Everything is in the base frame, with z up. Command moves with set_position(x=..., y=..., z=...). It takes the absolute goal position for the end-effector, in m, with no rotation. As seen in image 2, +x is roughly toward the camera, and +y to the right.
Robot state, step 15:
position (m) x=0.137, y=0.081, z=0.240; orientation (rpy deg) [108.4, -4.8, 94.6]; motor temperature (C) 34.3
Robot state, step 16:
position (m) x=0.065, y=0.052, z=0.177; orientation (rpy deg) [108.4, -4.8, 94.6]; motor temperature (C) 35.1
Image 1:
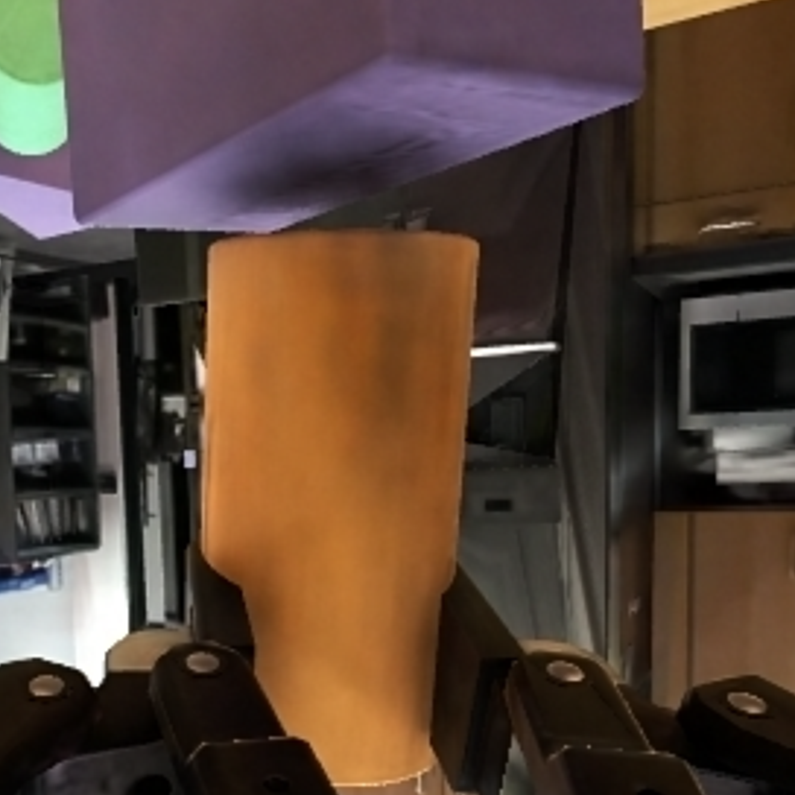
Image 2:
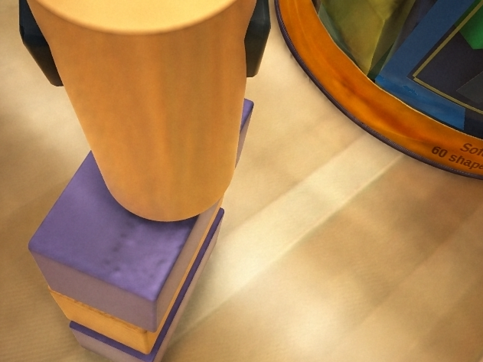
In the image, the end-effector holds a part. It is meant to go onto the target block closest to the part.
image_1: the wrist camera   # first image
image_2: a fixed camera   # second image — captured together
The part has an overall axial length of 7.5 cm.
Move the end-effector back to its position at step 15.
set_position(x=0.137, y=0.081, z=0.240)
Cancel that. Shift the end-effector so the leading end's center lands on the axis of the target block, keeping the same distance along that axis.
set_position(x=0.061, y=0.047, z=0.177)
